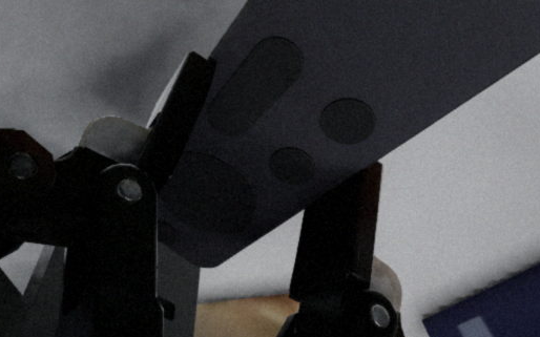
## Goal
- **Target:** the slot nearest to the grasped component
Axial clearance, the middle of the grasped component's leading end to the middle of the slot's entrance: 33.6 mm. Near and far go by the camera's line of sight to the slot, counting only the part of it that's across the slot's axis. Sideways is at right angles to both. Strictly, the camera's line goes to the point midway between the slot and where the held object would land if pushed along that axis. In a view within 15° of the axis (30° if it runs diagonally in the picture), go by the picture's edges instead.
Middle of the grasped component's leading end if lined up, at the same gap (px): x=173, y=246
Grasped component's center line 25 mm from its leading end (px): x=191, y=203
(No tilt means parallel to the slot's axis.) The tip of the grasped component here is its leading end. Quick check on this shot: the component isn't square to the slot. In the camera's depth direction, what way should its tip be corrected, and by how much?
Toward the camera, 17°
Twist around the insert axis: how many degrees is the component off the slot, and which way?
11°, clockwise
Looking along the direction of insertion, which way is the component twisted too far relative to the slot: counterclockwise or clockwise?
clockwise
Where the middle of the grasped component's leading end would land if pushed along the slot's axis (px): x=116, y=277
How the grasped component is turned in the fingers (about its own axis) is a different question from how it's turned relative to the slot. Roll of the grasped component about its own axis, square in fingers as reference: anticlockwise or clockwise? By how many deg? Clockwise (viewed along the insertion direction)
11° clockwise
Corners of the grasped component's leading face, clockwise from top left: x=125, y=196, x=204, y=254, x=196, y=269, x=114, y=211
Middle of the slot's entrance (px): x=127, y=289
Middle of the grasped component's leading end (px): x=160, y=233
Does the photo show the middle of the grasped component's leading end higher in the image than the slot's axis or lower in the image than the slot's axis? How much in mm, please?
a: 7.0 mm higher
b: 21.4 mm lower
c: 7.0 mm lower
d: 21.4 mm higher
a
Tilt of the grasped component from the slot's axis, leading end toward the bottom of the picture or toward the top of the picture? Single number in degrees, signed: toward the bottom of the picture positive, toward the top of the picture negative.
-1
